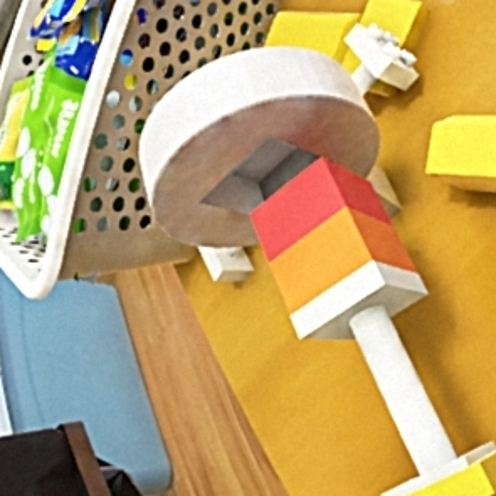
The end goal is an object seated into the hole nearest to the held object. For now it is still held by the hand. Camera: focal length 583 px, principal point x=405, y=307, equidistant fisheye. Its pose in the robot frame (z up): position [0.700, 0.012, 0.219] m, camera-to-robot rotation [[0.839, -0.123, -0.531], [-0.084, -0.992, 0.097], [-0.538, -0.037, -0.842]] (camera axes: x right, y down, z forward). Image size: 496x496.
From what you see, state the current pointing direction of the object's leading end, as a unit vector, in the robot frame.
[-0.39, 0.92, 0.04]
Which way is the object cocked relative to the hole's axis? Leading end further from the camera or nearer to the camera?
Nearer
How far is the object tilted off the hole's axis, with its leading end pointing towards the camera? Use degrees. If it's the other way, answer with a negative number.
2
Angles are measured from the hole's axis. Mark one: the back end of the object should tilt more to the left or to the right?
left
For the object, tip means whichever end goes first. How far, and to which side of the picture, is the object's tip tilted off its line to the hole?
2° to the left
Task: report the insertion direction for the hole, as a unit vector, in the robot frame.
[-0.38, 0.92, 0.00]
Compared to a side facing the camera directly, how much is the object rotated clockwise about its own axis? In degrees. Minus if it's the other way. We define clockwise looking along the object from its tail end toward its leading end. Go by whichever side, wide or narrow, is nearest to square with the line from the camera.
-24
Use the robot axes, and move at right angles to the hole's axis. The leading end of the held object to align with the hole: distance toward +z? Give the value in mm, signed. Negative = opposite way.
3.8
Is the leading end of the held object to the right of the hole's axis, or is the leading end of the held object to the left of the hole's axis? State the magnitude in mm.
11.8 mm right
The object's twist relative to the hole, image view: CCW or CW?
CW
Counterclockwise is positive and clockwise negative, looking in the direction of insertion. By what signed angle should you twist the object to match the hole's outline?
+5°
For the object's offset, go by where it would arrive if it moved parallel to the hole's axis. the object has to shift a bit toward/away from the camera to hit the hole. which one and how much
away, 3.6 mm
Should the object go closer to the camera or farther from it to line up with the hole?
Farther
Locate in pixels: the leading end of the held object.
x=312, y=197
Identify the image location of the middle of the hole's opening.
x=269, y=182
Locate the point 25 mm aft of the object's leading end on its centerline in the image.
x=340, y=258
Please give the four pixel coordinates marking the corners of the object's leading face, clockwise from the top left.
x=249, y=214, x=322, y=156, x=370, y=182, x=304, y=230
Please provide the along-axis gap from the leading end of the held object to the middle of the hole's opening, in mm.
14.8
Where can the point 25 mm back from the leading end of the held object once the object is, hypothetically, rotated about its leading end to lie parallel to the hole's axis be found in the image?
x=338, y=258
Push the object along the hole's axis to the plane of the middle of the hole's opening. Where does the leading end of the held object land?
x=298, y=164
